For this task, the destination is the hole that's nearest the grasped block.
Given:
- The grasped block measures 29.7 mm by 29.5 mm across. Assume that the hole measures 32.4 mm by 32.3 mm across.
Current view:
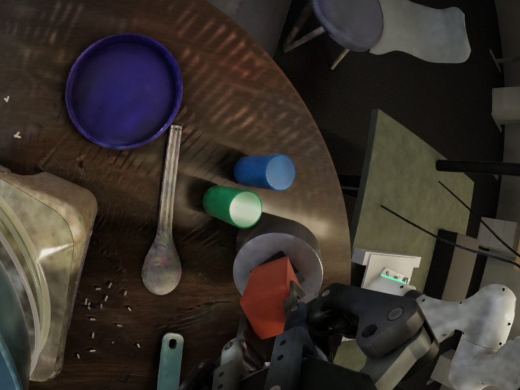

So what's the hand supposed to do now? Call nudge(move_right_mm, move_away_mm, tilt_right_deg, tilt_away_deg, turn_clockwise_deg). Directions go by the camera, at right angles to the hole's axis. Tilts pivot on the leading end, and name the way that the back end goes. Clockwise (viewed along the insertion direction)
nudge(0.1, 0.0, -1, 6, -15)

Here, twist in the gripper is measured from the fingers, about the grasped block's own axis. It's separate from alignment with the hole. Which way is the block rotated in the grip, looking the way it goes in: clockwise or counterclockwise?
clockwise
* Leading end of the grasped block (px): [276, 278]
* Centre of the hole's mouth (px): [277, 276]
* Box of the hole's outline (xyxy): [249, 249, 305, 299]
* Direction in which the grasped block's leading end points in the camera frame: [0.07, -0.11, 0.99]
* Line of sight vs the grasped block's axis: 22°
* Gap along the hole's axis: 4 mm
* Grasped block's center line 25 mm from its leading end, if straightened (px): [273, 294]
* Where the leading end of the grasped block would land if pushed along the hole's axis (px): [277, 275]
